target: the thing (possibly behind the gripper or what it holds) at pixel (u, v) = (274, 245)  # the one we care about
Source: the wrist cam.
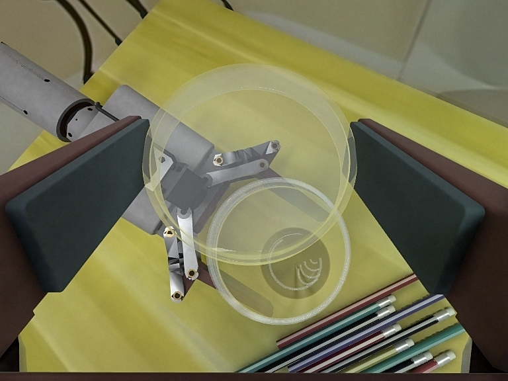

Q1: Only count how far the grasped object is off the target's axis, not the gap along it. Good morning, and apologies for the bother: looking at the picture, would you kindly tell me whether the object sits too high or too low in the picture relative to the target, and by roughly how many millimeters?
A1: Too high, by 26 mm

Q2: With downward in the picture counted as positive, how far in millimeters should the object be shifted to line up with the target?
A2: +26 mm

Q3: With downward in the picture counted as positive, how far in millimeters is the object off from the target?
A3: -26 mm

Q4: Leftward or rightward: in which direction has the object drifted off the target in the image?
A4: Leftward

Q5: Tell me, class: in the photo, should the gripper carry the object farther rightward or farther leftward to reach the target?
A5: It should carry it farther rightward.

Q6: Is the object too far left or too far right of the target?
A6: left

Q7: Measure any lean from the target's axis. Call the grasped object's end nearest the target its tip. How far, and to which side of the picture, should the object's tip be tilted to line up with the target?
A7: 11° to the right

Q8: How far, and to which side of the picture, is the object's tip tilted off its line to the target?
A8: 11° to the left
